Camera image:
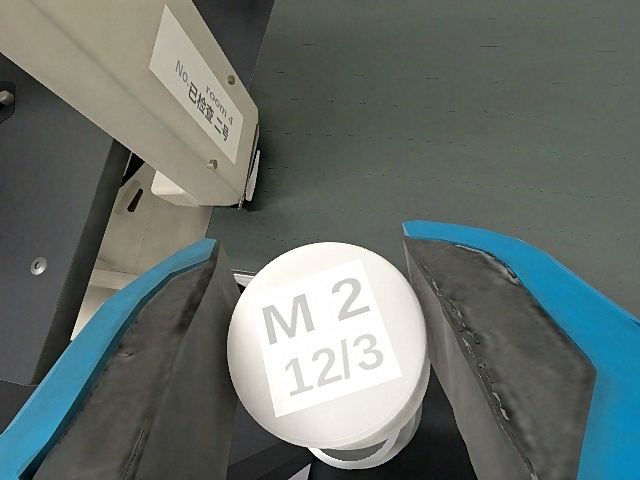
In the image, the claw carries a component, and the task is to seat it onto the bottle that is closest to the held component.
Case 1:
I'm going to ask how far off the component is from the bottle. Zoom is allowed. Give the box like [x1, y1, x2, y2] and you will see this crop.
[180, 170, 490, 480]
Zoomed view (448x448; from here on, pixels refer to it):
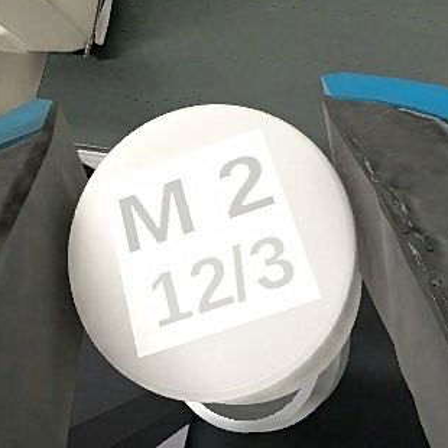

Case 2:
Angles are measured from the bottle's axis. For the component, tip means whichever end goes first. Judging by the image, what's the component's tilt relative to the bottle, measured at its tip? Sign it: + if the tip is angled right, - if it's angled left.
2°

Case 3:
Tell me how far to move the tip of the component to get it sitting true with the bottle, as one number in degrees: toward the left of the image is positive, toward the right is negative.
2°

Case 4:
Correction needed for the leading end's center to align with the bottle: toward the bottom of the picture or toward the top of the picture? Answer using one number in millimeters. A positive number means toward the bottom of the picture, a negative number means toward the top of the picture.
14.5

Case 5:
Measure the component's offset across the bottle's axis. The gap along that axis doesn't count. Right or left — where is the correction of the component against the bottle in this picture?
Left

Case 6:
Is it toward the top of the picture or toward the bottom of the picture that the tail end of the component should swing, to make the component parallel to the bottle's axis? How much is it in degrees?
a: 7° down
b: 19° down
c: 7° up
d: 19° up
a

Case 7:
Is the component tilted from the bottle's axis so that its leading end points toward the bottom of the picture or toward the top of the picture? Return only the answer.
Down

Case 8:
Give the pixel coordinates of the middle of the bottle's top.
[241, 344]

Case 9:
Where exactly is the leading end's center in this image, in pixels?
[237, 269]

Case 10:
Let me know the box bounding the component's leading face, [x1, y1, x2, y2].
[124, 156, 361, 402]

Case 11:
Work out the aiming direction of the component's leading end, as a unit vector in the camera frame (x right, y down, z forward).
[0.22, 0.42, 0.88]

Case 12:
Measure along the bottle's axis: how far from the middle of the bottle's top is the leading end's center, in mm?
Unclear from nearly end-on: about 34 to 49 mm. A side view would help.

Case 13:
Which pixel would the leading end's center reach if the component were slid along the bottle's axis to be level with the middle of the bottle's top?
[258, 276]

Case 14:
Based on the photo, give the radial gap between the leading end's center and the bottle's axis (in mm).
15.1 mm
